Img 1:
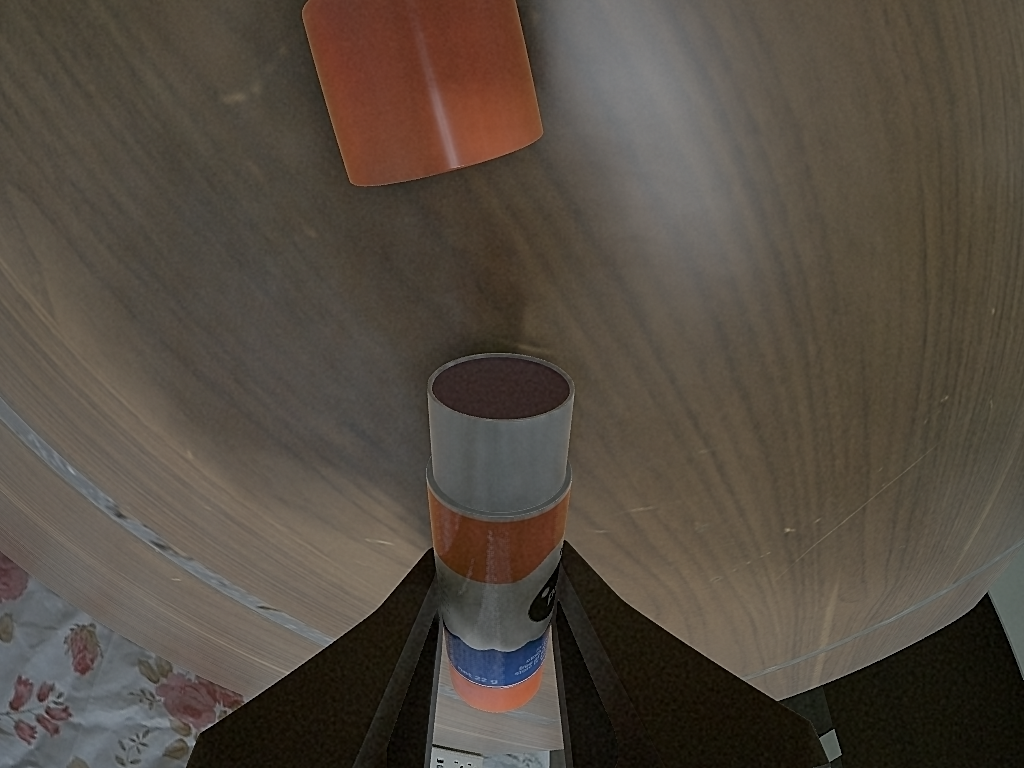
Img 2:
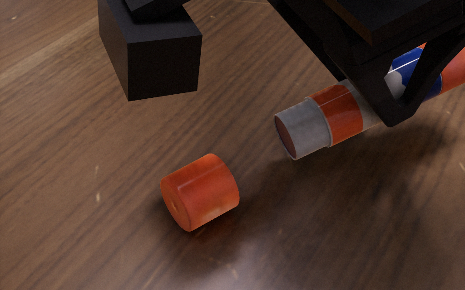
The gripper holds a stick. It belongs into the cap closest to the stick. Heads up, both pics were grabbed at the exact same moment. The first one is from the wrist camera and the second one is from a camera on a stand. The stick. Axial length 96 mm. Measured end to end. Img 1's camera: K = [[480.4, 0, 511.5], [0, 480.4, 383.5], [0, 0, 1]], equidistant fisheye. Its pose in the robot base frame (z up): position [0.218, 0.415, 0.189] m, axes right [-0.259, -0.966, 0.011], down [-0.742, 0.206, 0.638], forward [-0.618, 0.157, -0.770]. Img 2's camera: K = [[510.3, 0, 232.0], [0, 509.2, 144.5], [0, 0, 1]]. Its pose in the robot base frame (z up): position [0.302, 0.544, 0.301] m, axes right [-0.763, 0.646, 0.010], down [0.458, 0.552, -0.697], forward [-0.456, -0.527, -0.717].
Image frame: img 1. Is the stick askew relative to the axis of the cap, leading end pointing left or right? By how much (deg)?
14.3° right

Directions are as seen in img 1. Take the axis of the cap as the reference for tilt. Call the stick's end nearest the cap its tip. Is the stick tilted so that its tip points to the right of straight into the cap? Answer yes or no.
yes

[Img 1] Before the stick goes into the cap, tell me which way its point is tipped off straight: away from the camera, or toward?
Away

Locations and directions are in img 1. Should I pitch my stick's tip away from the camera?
No.

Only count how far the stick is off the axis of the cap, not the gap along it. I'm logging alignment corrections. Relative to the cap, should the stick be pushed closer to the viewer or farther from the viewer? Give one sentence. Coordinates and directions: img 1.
It should be pushed farther from the viewer.

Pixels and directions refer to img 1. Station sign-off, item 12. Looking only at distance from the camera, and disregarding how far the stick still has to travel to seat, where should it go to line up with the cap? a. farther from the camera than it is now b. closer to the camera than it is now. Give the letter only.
a
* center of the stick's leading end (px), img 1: (501, 382)
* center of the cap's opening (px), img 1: (445, 151)
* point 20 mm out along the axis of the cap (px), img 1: (476, 274)
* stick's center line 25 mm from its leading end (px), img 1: (498, 497)
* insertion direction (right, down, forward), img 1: [-0.19, -0.75, -0.63]
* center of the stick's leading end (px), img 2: (284, 137)
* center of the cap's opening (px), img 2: (222, 180)
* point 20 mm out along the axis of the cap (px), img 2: (256, 161)
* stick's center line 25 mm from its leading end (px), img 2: (330, 116)
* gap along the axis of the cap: 37.1 mm
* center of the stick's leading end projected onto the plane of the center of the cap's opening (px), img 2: (221, 171)
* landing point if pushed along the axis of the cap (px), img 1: (442, 159)

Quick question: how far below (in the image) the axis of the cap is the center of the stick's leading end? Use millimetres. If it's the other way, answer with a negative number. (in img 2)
-3.7
